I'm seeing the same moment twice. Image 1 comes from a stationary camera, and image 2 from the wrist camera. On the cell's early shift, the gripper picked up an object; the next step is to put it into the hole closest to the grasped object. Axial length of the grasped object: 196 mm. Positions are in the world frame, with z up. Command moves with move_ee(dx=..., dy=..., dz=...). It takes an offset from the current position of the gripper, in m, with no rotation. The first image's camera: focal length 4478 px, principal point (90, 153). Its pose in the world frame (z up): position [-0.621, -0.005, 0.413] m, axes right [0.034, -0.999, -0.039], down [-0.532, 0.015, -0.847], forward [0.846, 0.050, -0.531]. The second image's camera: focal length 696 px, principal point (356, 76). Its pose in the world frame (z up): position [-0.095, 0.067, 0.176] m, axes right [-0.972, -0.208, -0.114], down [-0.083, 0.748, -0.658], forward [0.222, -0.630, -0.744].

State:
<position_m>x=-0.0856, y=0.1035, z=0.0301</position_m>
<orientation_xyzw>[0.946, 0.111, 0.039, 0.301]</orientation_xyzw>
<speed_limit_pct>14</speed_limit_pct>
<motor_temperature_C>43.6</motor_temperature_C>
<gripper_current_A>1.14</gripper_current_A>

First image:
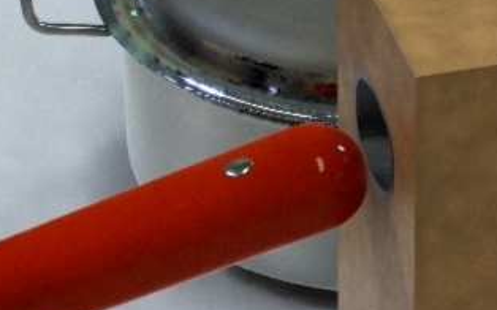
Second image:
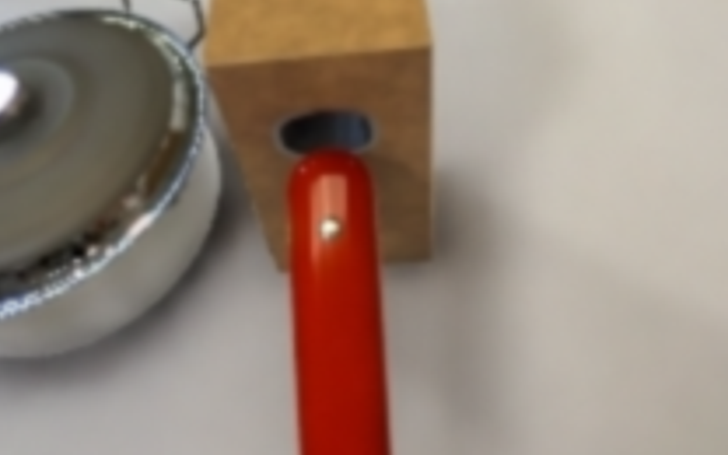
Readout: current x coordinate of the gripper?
-0.0856
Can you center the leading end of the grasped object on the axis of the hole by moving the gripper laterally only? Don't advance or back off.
move_ee(dx=0.0000, dy=0.0000, dz=0.0037)
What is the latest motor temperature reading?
43.6 C
